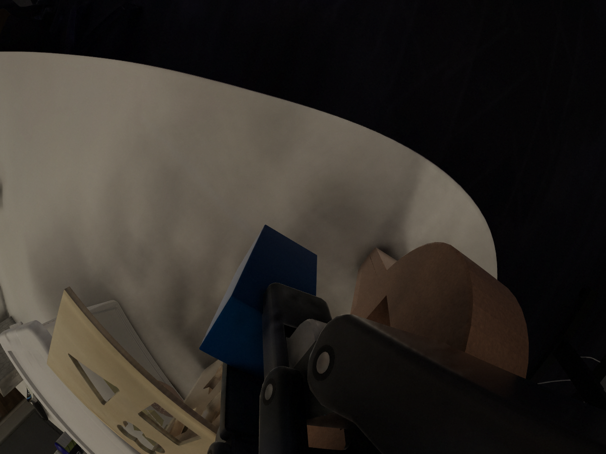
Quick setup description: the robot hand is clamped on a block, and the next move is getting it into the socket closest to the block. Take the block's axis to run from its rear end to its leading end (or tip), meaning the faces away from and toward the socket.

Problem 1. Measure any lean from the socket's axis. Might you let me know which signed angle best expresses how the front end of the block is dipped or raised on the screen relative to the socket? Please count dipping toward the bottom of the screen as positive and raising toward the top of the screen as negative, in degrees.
-3°
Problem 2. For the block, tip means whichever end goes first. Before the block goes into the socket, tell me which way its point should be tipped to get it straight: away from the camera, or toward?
Toward
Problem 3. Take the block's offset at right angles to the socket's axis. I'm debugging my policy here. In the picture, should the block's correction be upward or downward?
Downward
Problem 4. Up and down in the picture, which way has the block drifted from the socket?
Up
